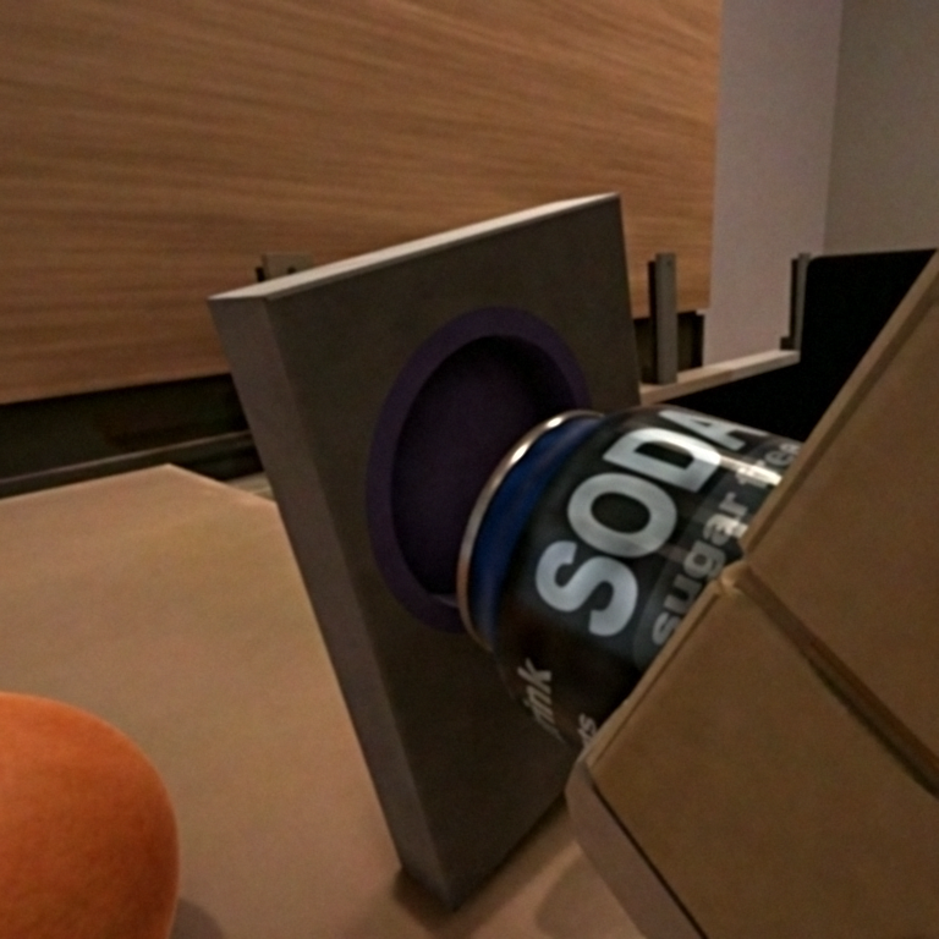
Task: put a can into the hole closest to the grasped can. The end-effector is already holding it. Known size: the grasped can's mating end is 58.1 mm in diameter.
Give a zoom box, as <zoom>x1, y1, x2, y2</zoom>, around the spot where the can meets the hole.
<zoom>100, 260, 660, 820</zoom>
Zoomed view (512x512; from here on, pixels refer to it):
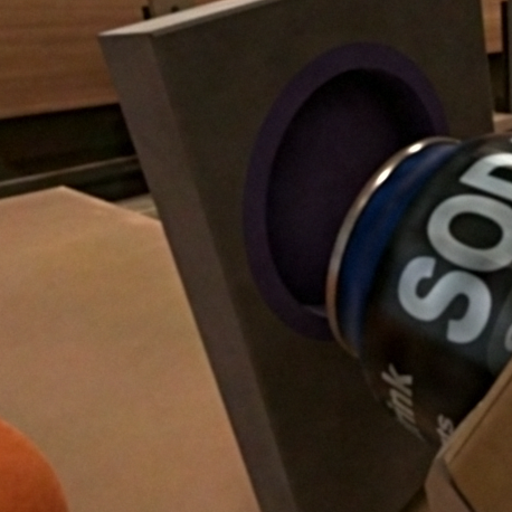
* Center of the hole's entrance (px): (364, 195)
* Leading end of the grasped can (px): (410, 249)
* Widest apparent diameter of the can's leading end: 236 px
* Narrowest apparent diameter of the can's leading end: 130 px
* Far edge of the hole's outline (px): (435, 215)
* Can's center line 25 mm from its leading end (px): (503, 294)
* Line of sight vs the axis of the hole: 48°
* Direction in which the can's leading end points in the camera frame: [-0.69, -0.31, 0.66]
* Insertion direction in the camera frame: [-0.70, -0.15, 0.70]
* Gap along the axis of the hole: 12 mm
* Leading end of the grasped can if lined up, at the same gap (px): (402, 203)
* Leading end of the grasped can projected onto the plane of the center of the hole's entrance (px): (372, 239)
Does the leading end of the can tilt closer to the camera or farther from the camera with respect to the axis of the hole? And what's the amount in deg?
Closer, 3°
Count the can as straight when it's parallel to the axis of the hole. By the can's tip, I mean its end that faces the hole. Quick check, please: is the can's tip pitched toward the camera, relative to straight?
Yes
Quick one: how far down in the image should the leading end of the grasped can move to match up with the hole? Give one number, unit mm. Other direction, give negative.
-10
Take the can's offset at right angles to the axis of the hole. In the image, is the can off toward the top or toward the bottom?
Bottom
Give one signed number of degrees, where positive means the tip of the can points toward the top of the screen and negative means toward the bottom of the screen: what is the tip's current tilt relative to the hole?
9
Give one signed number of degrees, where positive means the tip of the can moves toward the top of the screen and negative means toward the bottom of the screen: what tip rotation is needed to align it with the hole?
-9
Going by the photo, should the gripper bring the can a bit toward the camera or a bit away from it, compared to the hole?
A bit toward the camera, 7 mm.
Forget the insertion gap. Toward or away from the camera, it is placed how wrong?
Too far away from the camera
